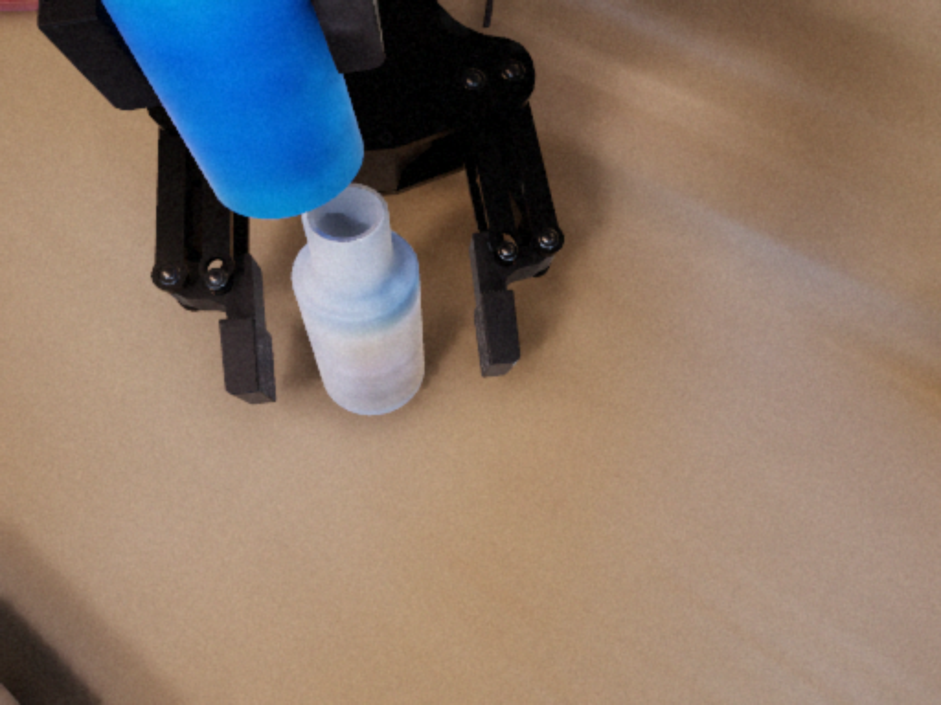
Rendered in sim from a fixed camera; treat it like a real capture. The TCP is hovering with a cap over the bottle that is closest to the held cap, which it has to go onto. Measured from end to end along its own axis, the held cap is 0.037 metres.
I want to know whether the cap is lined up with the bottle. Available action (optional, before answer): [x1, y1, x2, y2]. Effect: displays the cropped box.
[120, 0, 470, 350]
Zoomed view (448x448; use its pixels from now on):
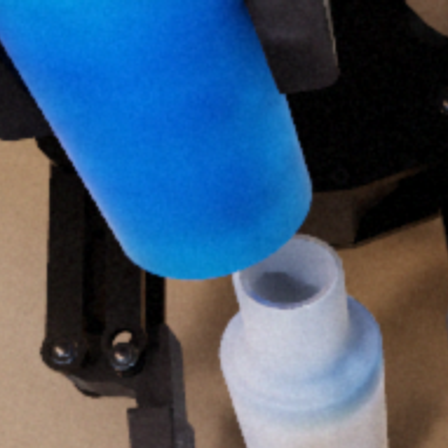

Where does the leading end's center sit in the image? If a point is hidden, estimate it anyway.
(214, 205)

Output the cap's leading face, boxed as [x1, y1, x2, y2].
[117, 139, 311, 279]

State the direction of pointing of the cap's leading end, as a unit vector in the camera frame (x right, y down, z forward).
[0.10, 0.52, 0.85]

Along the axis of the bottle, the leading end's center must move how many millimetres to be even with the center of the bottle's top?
13.8 mm

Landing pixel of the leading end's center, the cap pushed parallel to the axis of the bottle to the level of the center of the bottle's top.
(233, 278)

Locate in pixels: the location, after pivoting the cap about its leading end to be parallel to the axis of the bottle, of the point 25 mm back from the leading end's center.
(167, 24)

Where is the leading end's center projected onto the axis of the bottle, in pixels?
(275, 199)
